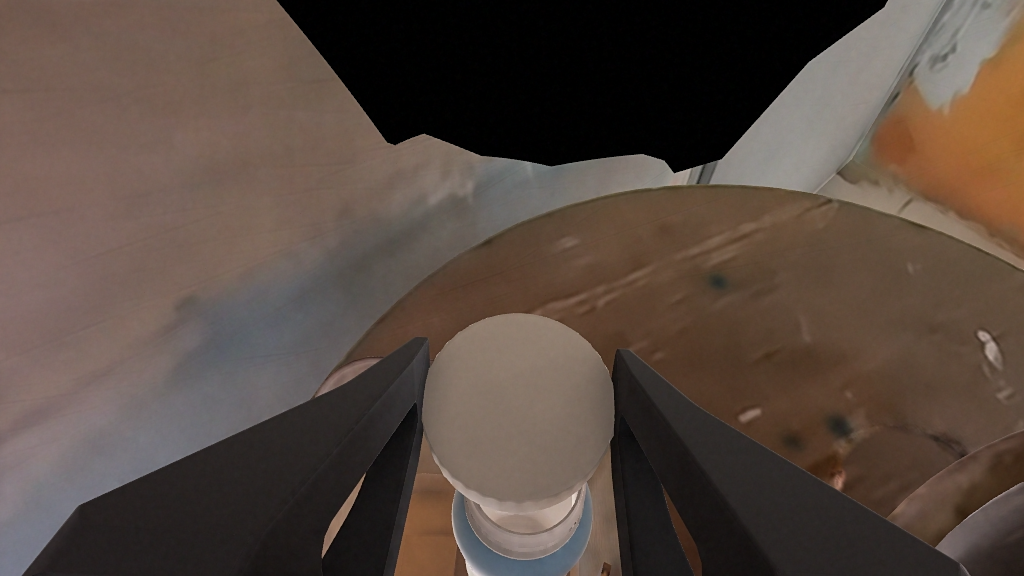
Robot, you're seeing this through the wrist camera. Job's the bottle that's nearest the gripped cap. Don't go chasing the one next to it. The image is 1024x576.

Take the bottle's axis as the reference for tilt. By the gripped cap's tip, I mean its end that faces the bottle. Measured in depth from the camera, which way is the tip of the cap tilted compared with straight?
Away from the camera

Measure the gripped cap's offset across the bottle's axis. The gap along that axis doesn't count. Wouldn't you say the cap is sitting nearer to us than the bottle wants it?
Yes

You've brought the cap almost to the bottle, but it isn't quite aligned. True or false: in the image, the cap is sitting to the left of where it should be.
True
